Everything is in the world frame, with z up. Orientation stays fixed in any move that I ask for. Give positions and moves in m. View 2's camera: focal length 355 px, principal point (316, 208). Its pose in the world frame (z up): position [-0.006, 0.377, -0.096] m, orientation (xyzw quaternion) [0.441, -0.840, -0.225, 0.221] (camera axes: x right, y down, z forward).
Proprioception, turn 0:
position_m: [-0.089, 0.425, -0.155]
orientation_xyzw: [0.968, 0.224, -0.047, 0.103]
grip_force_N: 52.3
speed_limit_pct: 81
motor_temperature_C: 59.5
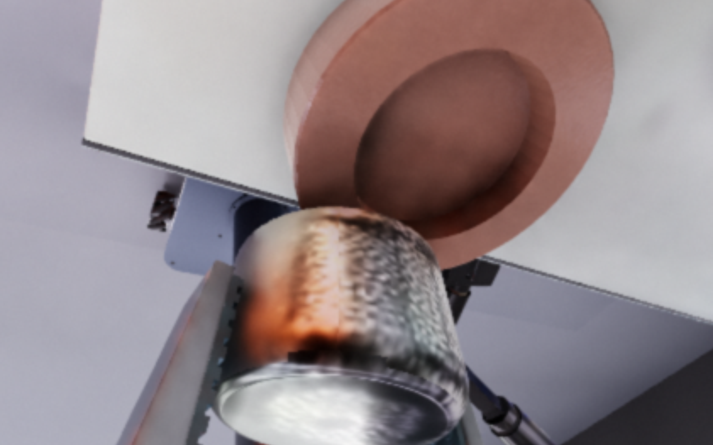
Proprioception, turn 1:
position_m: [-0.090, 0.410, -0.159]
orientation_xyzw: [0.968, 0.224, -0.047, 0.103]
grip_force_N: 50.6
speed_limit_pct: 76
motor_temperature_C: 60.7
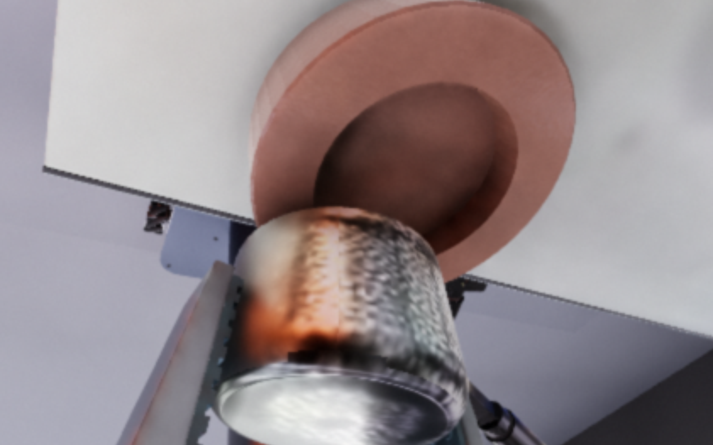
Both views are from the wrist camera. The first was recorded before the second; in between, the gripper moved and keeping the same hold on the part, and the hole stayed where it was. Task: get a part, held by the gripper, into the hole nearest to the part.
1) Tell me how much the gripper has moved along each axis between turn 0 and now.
[-0.001, -0.015, -0.004]

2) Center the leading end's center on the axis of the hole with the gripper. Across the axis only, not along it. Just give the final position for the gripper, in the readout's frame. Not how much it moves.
[-0.082, 0.374, -0.159]

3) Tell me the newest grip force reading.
50.6 N
